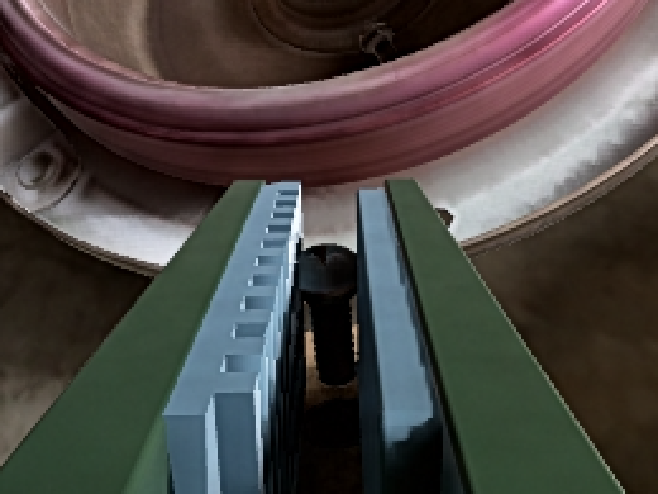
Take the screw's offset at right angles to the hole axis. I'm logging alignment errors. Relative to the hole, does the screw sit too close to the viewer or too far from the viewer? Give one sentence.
It sits too far from the viewer.

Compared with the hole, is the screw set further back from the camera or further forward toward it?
Further back

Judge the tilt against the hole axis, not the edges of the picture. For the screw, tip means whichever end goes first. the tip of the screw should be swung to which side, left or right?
right

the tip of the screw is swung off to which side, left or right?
left

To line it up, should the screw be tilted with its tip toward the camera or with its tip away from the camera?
Tilt it 5° with its tip toward the camera.
